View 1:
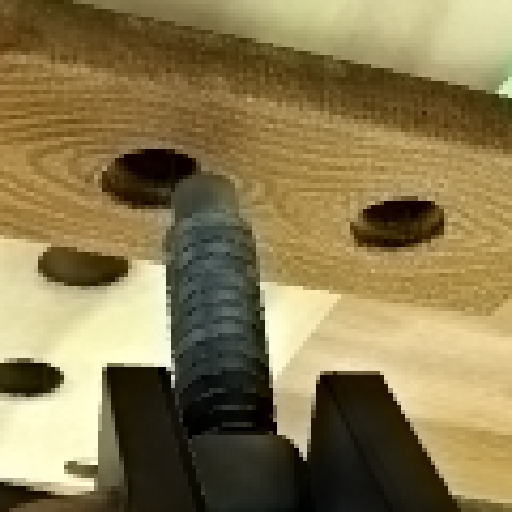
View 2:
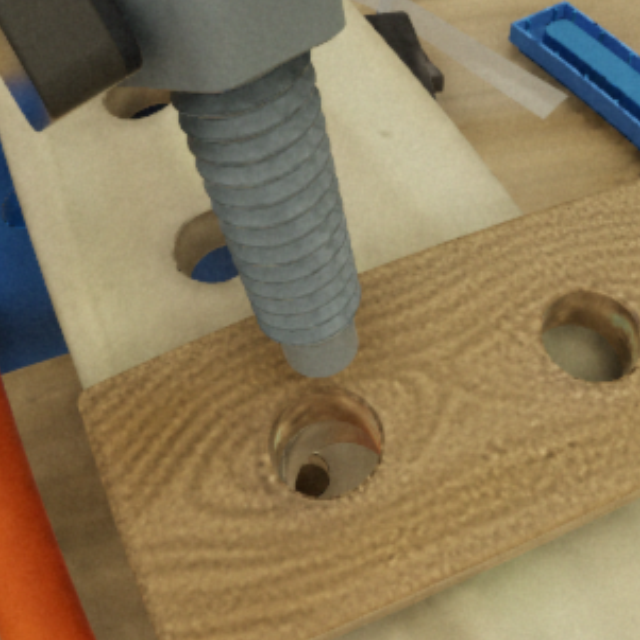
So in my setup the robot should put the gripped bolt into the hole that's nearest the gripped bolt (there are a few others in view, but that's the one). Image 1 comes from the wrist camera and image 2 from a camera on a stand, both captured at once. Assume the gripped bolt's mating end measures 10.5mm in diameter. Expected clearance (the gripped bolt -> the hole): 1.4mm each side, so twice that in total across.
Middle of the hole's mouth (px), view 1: (153, 180)
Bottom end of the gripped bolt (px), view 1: (204, 193)
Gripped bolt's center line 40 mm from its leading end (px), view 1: (229, 460)
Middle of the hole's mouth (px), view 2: (323, 441)
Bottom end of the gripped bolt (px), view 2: (322, 349)
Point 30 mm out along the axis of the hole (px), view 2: (292, 313)
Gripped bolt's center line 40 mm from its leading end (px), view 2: (231, 48)
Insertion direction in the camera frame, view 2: [0.00, 0.27, 0.96]
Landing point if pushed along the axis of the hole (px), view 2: (326, 373)
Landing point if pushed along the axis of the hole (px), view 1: (202, 152)

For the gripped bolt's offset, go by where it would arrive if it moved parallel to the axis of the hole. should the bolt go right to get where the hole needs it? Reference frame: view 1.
no

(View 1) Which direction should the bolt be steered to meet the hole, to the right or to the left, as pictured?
It should be steered to the left.

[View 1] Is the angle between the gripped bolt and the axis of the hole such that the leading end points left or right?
Left

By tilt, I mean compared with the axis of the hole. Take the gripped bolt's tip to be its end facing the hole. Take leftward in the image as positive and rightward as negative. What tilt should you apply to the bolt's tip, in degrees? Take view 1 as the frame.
-2°

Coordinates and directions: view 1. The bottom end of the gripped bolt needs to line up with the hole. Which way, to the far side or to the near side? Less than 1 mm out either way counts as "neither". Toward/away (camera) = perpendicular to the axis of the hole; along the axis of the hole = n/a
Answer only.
Far side

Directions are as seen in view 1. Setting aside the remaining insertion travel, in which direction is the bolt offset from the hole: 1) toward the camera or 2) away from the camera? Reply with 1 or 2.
1

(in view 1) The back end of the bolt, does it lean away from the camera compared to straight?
No

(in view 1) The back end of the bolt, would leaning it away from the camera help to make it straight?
Yes
